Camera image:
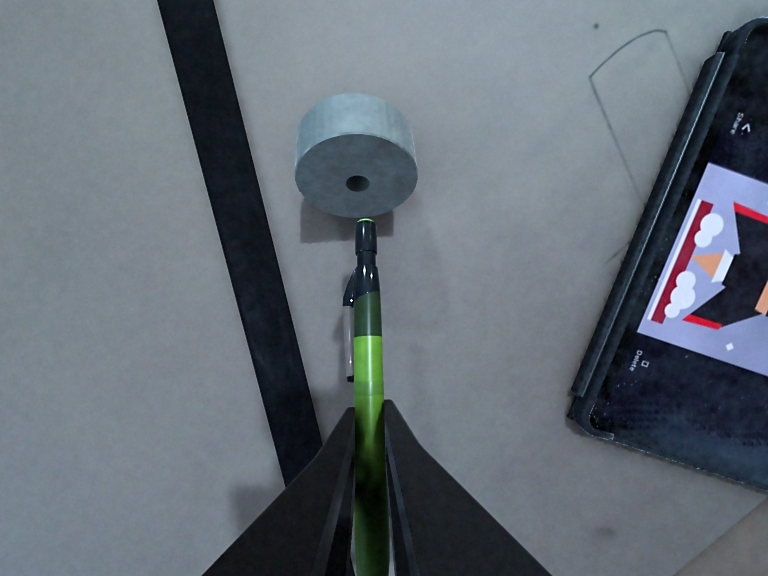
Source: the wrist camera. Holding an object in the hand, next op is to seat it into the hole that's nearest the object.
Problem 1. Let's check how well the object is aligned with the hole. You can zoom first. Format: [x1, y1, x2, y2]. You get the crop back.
[310, 150, 460, 300]
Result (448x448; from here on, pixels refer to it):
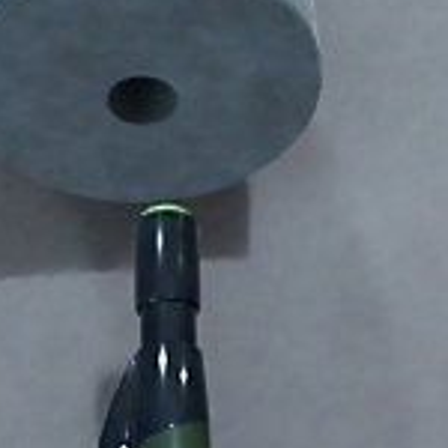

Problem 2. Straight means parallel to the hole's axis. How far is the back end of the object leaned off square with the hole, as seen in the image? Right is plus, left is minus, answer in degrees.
-2°

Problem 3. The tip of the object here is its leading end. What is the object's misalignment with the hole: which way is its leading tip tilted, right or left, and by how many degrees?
Right, 2 degrees

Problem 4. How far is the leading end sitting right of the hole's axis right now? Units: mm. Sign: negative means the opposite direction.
3

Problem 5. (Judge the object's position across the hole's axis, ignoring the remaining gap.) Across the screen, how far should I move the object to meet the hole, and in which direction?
3 mm to the left

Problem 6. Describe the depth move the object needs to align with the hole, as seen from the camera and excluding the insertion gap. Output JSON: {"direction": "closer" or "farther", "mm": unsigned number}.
{"direction": "closer", "mm": 2}

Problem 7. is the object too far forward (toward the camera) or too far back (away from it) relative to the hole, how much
too far back, 2 mm

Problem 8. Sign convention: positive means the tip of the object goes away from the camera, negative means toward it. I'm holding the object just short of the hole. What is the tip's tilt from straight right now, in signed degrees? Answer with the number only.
-3

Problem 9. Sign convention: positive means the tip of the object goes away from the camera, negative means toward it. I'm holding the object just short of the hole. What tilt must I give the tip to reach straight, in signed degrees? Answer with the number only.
3
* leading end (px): (166, 215)
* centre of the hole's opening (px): (142, 101)
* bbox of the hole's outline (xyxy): [106, 76, 178, 124]
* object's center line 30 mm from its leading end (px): (170, 403)
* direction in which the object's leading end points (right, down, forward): [-0.04, -0.96, 0.29]
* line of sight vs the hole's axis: 50°
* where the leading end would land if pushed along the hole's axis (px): (160, 110)
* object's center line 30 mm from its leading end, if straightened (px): (176, 399)
